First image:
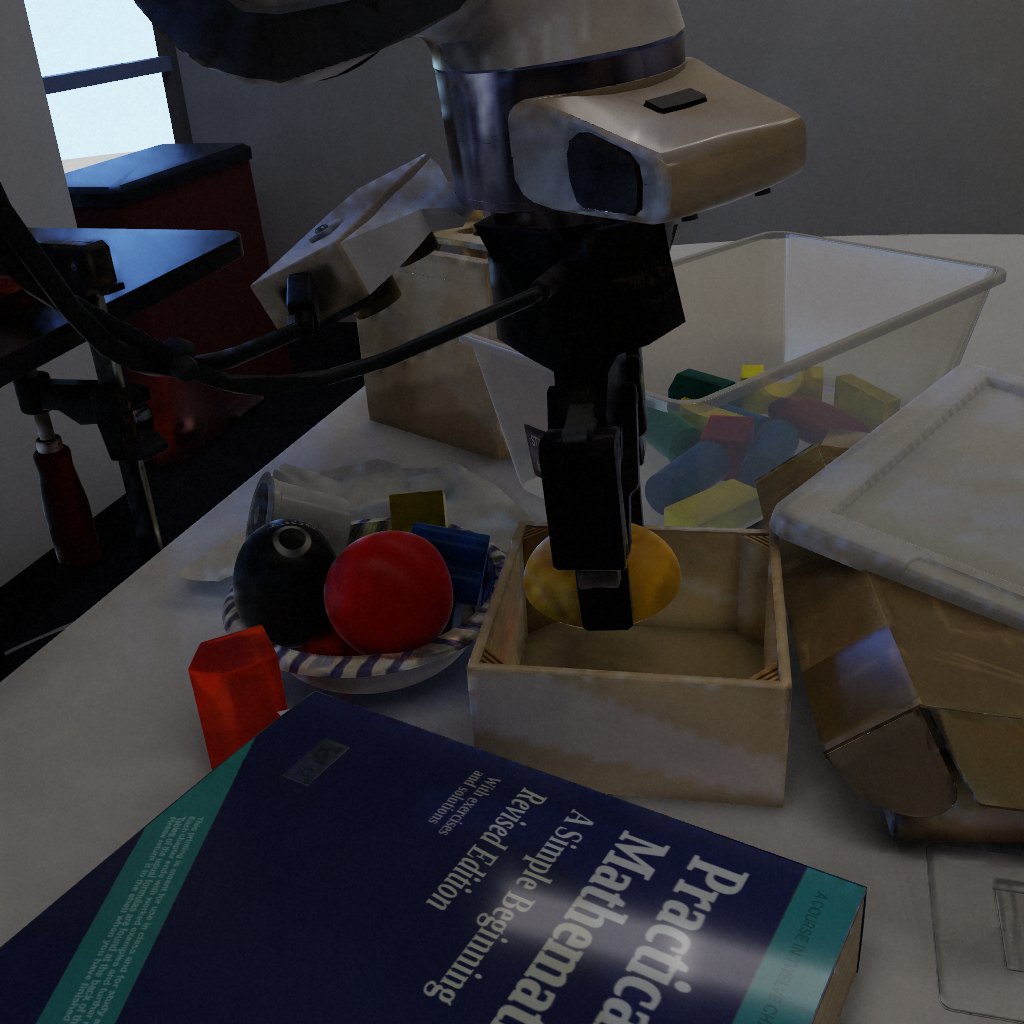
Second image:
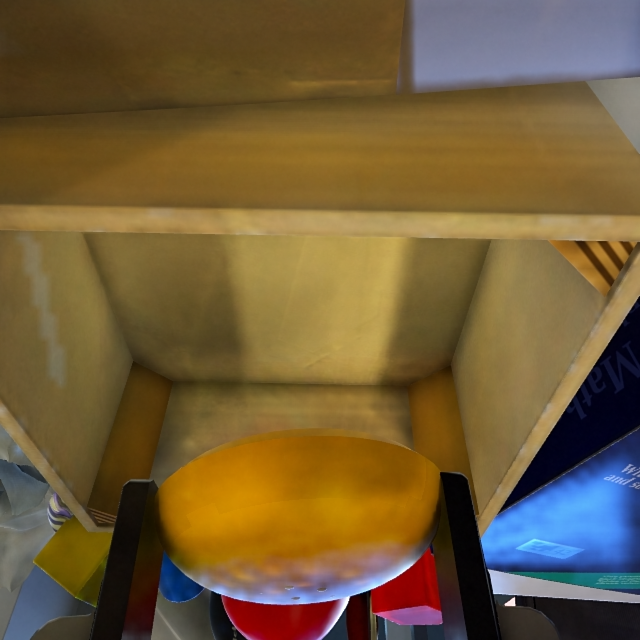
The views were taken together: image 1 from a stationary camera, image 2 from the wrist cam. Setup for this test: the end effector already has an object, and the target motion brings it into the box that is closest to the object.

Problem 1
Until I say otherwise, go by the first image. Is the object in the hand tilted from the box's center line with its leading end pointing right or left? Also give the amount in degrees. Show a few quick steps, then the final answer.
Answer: Leading end at (602, 585)
10 mm back along its center line: (600, 567)
If it were straight, that would be at (601, 566)
The difference has a component of 0.8 px left
At about 2.24 px/mm, that's 0.8 / 2.24 = 0.4 mm
Its tail end leans asin(0.4 / 10) = 2° that way, so its leading end points right
Final answer: 2° right
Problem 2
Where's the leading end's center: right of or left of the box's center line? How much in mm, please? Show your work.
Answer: Leading end at (602, 585), box at (636, 592)
Gap along the axis ≈ 7.2 mm
Pushed straight in, it lands at (602, 598)
Its miss has a component of 33.9 px left
Scale that way ≈ 2.2 px/mm
Offset = 33.9 / 2.2 = 15.4 mm
Final answer: 15.4 mm left
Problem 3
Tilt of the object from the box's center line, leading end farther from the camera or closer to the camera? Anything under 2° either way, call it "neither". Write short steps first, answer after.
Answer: If it were straight, the object would be seen about 59° from end-on
It's seen about 54° from end-on
Its tail end leans 59 - 54 = 5° closer to the camera, so its leading end points farther from the camera
Final answer: Farther
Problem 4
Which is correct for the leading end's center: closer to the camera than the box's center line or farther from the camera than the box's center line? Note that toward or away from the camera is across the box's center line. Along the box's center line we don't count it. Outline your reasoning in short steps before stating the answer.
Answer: The first image: leading end at (602, 585), box at (636, 592)
The second image: leading end at (300, 490), box at (274, 434)
Let g be the gap along the axis, d the offset away from the first image's camera, and s the offset to the right in the first image
s ≈ -15.4 mm
In the first image it looks 3.3 mm out along the axis: 0.85 g + 0.53 d + 0.01 s = 3.3
In the second image it looks 7.8 mm across the axis (right is positive): -0.98 d - 0.19 s = 7.8
Solving: g = 7.2 mm, d = -5.0 mm
Final answer: Closer
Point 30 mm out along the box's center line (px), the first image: (635, 535)
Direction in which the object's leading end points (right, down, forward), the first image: [0.10, 0.84, 0.53]
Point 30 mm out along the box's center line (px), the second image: (264, 564)
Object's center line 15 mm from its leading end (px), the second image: (304, 551)
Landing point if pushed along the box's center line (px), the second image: (302, 464)
